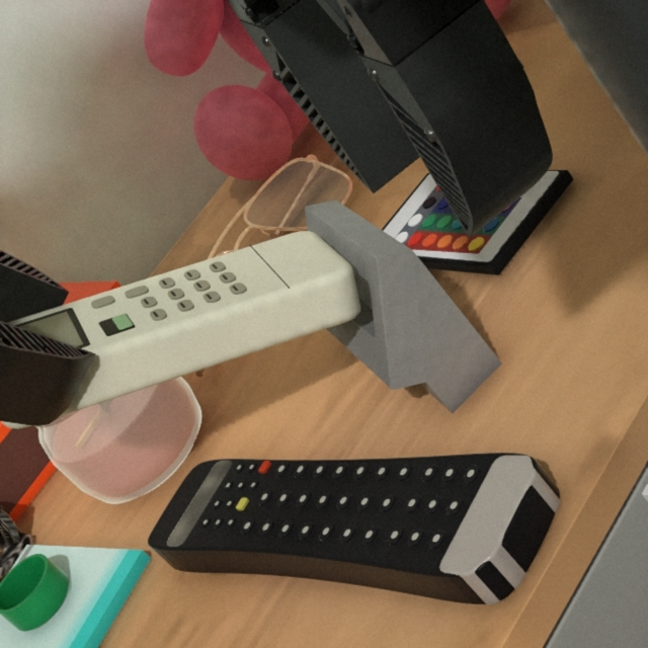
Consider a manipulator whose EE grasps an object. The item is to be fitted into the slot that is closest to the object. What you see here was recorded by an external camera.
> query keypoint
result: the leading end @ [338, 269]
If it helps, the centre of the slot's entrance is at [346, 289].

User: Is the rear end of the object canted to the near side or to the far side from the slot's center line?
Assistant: far side
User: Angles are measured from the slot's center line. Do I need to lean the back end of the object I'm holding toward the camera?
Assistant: Yes.
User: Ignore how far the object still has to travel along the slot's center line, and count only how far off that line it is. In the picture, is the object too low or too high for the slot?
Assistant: It's too high in the picture.
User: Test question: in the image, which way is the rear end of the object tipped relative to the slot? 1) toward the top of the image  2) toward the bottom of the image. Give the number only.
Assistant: 2
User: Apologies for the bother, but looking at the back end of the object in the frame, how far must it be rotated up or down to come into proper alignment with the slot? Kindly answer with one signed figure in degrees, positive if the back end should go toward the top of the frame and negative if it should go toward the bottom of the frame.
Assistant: +5°
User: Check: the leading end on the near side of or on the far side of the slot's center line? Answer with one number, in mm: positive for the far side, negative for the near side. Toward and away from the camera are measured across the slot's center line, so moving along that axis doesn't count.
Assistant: -1.0
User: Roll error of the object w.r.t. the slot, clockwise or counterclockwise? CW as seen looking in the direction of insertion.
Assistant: clockwise
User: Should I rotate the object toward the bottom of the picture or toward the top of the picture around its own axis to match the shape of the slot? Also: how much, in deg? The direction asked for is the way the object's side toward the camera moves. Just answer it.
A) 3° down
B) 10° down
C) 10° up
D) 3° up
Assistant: D
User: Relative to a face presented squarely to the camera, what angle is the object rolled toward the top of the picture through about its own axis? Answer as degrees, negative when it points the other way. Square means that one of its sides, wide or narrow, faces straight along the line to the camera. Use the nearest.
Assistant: -23
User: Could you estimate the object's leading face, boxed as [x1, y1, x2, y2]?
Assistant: [313, 228, 365, 312]
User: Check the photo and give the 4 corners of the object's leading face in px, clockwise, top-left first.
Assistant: [313, 228], [355, 264], [365, 312], [323, 273]
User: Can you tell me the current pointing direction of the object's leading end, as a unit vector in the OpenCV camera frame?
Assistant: [0.92, -0.31, 0.23]
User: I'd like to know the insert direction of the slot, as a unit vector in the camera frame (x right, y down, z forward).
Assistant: [0.94, -0.21, 0.26]
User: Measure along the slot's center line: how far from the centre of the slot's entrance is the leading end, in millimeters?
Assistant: 1.7 mm
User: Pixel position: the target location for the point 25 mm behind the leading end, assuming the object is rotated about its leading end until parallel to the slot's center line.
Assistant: [277, 282]
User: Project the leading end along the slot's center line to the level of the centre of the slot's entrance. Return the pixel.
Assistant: [342, 268]
